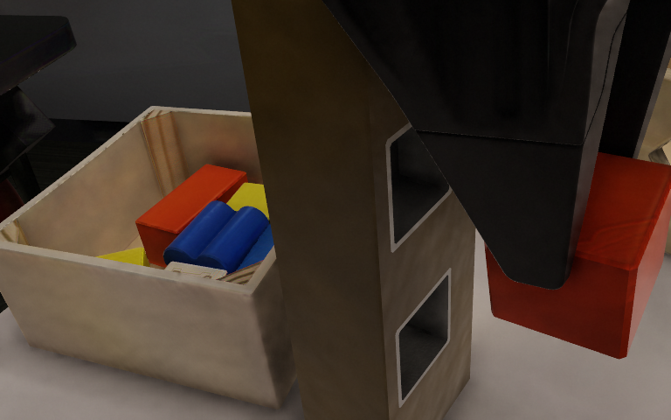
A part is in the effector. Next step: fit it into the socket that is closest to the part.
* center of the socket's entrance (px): (422, 169)
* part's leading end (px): (512, 228)
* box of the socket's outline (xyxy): [389, 95, 450, 245]
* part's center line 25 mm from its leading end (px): (631, 259)
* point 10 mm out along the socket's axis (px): (456, 178)
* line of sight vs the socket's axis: 65°
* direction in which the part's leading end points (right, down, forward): [-0.81, -0.23, 0.54]
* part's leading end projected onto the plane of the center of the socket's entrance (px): (388, 192)
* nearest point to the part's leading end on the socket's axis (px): (540, 200)
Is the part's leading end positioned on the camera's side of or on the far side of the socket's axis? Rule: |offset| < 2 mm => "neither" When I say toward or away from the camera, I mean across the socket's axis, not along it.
camera's side
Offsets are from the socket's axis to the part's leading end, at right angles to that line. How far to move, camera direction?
15.5 mm away from the camera.
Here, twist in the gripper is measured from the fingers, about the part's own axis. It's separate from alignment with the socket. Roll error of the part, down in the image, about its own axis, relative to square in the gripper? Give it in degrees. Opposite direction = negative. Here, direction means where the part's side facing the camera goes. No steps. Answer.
17
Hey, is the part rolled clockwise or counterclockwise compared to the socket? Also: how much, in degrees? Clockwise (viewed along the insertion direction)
counterclockwise, 12°
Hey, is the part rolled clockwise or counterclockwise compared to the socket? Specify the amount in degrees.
counterclockwise, 12°
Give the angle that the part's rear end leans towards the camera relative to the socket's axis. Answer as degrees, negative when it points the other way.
1
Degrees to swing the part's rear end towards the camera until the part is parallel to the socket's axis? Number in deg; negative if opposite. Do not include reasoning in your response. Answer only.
-1
